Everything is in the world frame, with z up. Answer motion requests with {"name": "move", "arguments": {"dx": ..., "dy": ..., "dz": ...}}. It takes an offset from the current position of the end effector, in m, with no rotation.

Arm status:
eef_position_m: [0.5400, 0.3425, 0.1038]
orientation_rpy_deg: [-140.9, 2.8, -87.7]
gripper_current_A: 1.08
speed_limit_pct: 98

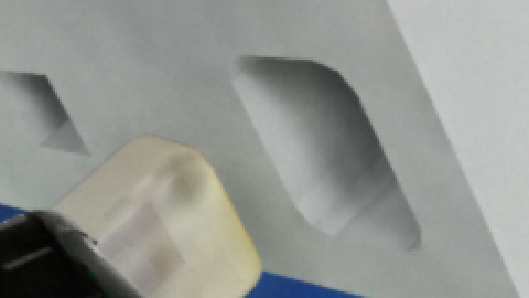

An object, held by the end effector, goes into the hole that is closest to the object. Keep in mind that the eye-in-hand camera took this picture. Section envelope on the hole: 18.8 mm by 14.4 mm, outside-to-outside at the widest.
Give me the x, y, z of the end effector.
[0.5400, 0.3425, 0.1038]
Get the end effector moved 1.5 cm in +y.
{"name": "move", "arguments": {"dx": 0.0000, "dy": 0.0150, "dz": 0.0000}}
